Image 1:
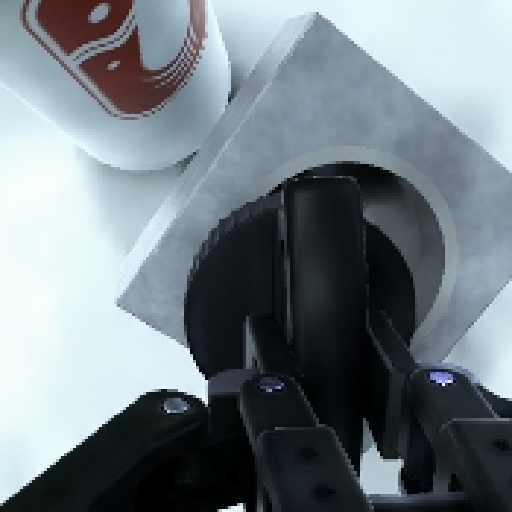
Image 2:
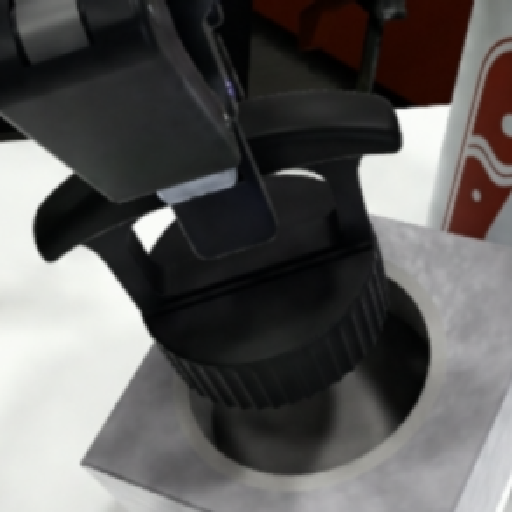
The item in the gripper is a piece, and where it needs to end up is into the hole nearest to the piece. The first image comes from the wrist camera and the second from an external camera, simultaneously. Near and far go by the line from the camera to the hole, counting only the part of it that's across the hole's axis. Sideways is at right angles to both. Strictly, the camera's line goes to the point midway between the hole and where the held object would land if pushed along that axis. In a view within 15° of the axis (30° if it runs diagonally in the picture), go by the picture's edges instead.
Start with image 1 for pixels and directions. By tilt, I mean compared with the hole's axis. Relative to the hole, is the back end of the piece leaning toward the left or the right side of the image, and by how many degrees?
Toward the left side, 4 degrees
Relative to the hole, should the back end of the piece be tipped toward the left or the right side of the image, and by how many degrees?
Toward the right side, 4 degrees
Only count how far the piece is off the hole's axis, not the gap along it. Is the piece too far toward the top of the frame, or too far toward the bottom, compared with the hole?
Too far toward the bottom
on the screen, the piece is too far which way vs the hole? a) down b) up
a
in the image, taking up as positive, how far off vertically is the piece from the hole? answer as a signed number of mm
-5.6 mm
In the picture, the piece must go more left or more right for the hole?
More right
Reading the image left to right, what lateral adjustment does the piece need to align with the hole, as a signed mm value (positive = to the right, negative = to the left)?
+16.7 mm
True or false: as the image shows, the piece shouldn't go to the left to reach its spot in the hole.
True
